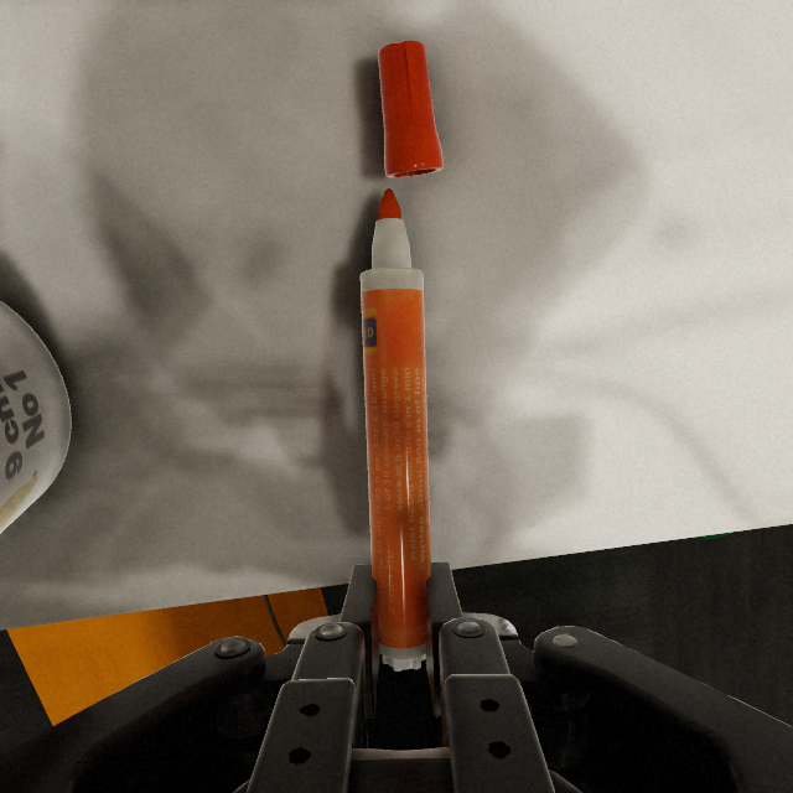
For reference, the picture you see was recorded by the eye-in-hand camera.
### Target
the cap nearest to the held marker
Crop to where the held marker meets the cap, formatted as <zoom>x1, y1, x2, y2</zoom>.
<zoom>310, 150, 460, 300</zoom>
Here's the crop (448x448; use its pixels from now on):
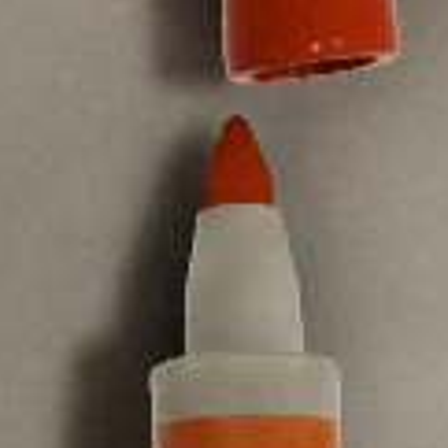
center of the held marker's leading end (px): (235, 114)
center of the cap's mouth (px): (313, 68)
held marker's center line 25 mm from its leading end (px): (245, 405)
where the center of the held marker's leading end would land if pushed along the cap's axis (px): (232, 82)
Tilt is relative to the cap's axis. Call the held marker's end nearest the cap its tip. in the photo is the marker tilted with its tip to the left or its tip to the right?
right
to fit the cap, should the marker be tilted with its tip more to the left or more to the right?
left
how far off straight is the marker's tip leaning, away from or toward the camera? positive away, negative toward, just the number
+13.5°
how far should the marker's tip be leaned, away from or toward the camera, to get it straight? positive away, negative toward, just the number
-13.5°
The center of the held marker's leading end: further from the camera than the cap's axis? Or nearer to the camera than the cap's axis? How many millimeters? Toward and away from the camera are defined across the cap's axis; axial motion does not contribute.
Hard to tell from this view: probably between 5.0 mm nearer and 7.0 mm further. A closer look or another angle would help.
